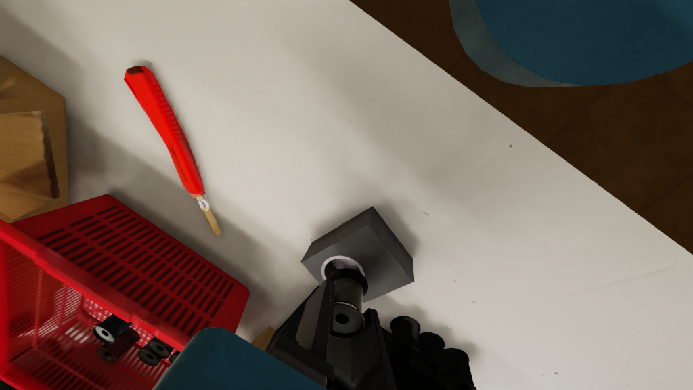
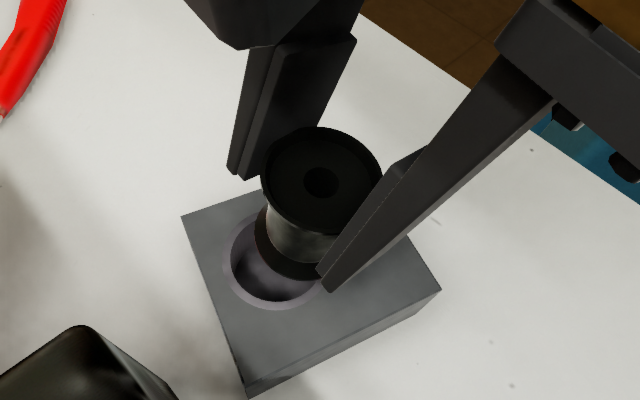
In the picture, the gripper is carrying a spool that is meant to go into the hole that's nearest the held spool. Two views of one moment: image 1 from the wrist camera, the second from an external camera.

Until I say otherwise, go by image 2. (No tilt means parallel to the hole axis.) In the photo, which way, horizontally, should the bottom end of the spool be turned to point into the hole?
Right
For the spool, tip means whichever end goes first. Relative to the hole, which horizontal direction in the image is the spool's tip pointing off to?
Left
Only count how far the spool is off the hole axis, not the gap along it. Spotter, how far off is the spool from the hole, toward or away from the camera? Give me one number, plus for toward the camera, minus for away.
-2.5 mm
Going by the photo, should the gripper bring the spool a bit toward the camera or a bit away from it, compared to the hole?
A bit toward the camera, 2.5 mm.
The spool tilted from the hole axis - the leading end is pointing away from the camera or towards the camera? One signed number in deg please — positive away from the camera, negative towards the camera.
1.2
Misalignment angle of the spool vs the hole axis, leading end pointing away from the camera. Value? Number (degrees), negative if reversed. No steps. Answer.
1.2
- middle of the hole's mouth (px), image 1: x=342, y=274
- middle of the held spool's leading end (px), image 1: x=348, y=284
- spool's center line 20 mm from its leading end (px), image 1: x=344, y=305
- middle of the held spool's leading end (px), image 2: x=303, y=233
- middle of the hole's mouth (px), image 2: x=277, y=256
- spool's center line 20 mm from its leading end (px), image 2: x=314, y=203
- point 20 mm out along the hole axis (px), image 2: x=279, y=229
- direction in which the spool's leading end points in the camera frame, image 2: [-0.18, 0.49, 0.85]
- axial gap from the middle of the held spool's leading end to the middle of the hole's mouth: 14.1 mm
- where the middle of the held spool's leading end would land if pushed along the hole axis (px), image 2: x=300, y=252
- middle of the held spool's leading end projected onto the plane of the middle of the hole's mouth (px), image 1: x=351, y=272
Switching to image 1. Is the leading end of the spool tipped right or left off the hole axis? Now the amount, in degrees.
3.9 deg left
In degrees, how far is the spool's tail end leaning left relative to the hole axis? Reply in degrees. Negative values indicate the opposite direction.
-3.9
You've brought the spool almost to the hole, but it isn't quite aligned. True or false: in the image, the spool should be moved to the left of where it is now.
True
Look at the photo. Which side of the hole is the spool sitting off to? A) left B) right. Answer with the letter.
B
